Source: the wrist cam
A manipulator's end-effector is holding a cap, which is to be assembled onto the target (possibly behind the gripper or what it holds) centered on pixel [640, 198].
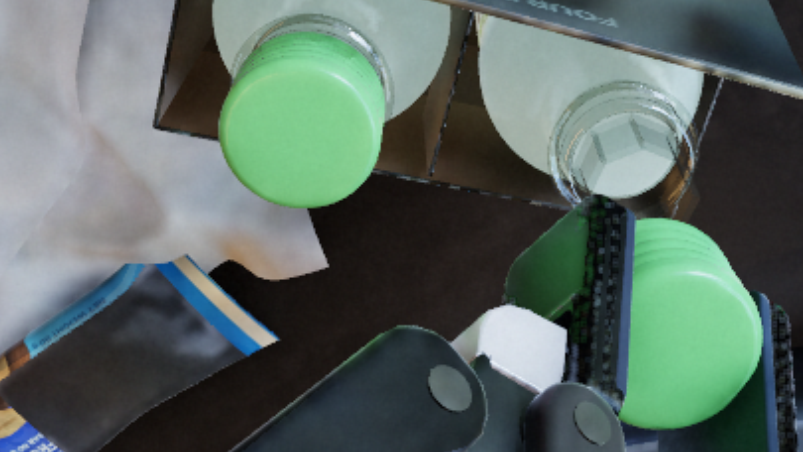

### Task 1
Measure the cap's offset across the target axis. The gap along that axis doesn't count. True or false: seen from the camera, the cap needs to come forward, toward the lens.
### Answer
True
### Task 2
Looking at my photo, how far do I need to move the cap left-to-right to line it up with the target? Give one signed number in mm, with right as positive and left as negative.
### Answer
+4.4 mm
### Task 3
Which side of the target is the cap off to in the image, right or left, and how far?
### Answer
Left, 4.4 mm
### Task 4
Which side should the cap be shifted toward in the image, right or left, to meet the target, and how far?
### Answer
Right, 4.4 mm
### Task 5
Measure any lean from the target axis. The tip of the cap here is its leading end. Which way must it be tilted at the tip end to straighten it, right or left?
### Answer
right
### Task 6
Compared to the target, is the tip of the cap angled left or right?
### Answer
Left.
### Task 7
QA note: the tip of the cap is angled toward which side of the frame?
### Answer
Left
